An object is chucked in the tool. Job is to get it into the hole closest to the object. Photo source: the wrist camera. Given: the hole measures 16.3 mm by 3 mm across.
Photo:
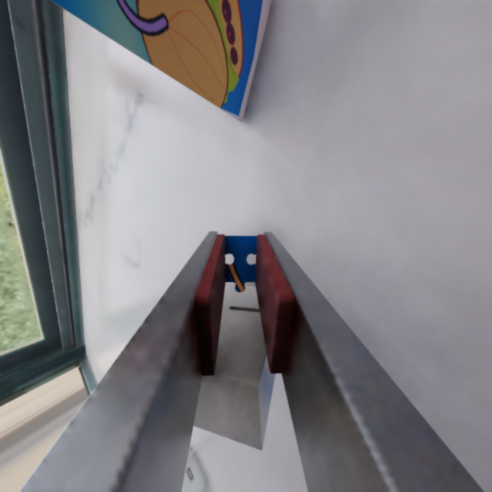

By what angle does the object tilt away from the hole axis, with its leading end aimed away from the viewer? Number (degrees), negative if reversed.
0

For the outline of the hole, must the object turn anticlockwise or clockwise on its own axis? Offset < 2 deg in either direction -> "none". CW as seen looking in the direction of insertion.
Clockwise

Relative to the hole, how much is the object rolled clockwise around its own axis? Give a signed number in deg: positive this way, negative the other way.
-21

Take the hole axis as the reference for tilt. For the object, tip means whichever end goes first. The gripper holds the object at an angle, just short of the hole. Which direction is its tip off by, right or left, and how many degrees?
Left, 4 degrees

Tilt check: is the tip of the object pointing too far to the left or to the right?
left

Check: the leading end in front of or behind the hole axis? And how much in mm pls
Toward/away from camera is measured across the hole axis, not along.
2 mm in front

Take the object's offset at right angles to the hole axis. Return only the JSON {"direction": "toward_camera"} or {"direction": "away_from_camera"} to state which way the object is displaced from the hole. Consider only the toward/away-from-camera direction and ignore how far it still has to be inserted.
{"direction": "toward_camera"}

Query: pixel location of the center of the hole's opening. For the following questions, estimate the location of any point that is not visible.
(245, 309)

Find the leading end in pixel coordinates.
(239, 291)

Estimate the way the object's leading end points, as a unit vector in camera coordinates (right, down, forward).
[-0.01, 0.99, 0.12]

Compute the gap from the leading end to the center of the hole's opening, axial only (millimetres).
10

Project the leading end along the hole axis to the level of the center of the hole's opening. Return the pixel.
(241, 312)
